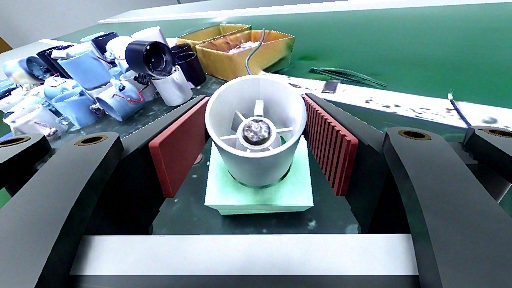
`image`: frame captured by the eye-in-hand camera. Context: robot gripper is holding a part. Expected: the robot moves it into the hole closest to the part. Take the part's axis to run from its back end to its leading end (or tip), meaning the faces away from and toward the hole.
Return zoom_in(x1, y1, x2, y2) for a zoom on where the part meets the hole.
zoom_in(190, 80, 320, 210)
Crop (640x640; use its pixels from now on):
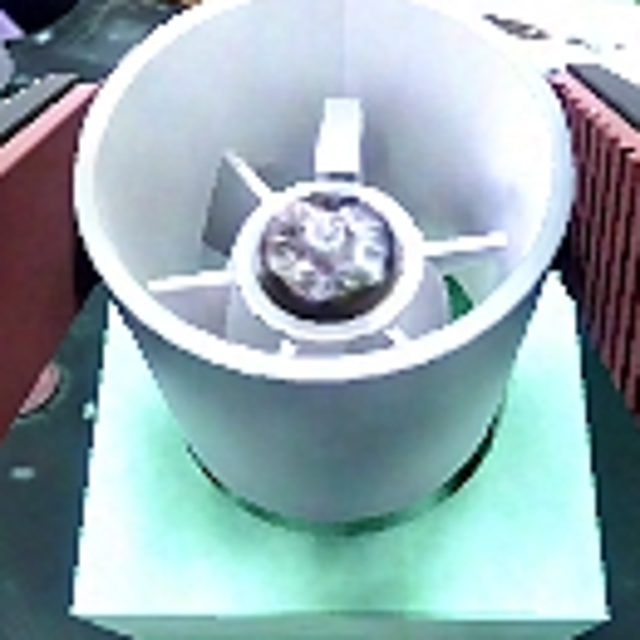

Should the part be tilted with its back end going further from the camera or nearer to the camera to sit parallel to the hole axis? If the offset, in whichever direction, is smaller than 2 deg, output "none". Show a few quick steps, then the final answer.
If it were straight, the part would be seen about 22° from end-on
It's seen about 25° from end-on
Its back end leans 25 - 22 = 3° further from the camera, so its leading end points nearer to the camera
Final answer: nearer

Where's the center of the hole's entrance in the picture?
[338, 366]

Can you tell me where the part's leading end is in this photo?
[333, 356]

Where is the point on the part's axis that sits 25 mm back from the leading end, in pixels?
[329, 282]

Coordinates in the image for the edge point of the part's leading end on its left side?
[166, 375]

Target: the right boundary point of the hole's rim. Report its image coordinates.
[506, 345]

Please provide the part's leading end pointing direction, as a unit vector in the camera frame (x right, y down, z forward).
[0.03, 0.47, 0.88]

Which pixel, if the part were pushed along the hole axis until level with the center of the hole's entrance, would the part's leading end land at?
[334, 364]

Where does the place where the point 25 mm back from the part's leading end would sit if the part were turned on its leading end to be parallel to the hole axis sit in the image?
[325, 290]
